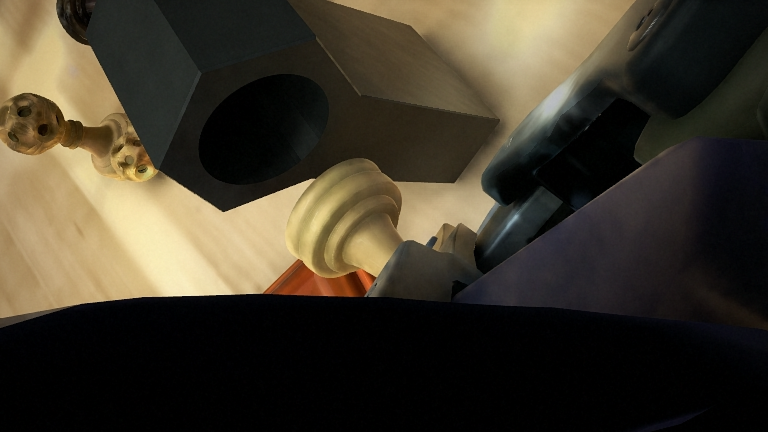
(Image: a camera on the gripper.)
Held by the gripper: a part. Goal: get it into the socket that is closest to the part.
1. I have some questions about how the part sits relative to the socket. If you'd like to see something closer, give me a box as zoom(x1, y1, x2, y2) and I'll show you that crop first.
zoom(140, 0, 490, 350)
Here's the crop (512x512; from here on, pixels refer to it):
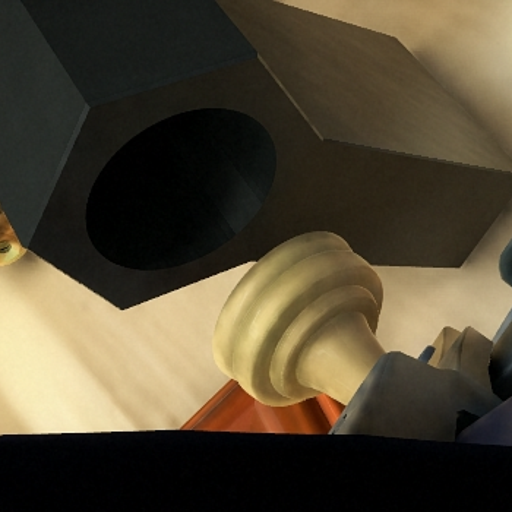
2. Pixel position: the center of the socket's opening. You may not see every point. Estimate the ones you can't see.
(185,193)
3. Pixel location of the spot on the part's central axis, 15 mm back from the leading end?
(344,360)
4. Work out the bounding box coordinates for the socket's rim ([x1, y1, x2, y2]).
[85, 108, 276, 270]
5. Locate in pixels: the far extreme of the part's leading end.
(309,344)
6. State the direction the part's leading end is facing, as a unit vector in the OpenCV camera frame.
[-0.66, -0.57, 0.49]
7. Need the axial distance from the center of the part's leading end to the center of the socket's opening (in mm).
14.7 mm
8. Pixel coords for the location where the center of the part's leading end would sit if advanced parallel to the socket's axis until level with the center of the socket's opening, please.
(241,245)
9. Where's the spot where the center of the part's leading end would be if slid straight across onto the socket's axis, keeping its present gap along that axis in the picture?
(228,258)
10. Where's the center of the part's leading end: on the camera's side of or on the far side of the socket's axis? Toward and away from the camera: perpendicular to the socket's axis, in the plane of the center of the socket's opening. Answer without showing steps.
far side
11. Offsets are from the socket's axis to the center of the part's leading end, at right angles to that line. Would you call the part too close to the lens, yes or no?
No
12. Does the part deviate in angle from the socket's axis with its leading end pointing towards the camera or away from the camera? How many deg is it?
away, 0.8°
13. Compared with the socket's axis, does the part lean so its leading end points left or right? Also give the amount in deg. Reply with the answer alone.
left, 11.4°
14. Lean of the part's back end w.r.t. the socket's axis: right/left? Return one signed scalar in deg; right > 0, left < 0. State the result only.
11.4
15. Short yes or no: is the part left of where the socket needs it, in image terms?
No
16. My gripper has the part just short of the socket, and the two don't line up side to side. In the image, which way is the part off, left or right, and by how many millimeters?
Right, 2.8 mm
